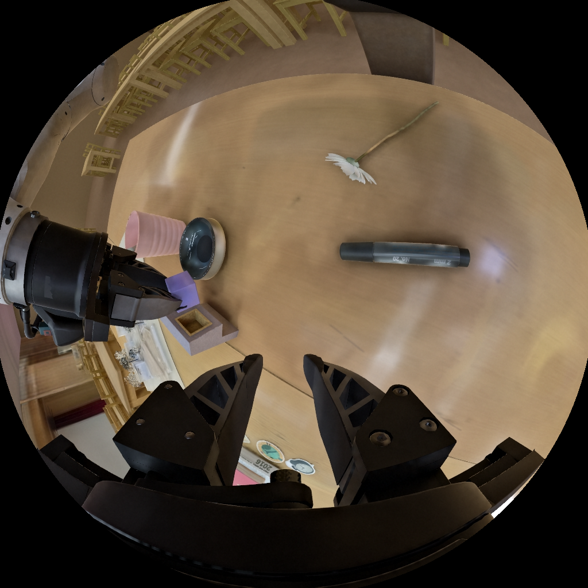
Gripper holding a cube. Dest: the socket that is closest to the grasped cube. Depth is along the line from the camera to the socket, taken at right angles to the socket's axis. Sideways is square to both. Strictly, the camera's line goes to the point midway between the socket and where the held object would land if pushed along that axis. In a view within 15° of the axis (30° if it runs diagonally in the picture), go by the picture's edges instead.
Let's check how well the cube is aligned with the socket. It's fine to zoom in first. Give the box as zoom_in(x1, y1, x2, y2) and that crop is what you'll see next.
zoom_in(140, 260, 240, 360)
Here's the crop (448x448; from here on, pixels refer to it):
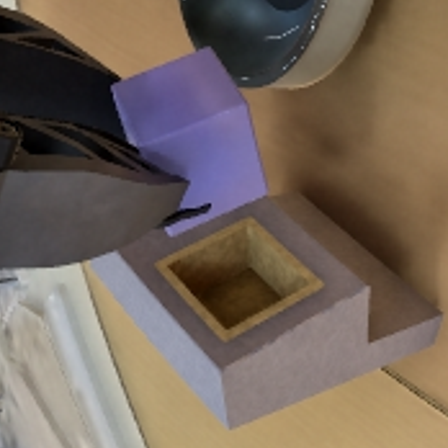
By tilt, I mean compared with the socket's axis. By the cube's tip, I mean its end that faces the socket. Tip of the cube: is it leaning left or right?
Right.
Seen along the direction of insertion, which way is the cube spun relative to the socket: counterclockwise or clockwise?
It's spun clockwise.
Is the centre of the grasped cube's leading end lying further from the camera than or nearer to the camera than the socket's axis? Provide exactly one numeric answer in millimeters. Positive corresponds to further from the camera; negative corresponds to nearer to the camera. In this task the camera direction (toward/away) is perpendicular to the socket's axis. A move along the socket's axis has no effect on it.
-4.1
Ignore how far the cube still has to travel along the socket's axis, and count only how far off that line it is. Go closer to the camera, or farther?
Farther.
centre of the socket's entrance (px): (237, 274)
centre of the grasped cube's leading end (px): (201, 183)
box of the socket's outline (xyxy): [166, 225, 311, 330]
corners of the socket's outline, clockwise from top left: (166, 265), (248, 225), (311, 283), (226, 330)
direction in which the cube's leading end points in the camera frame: [-0.11, 0.76, 0.64]
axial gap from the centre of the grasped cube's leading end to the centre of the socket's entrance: 36.9 mm
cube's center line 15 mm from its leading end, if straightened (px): (199, 134)
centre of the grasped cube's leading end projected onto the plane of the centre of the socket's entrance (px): (210, 287)
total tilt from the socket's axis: 11°
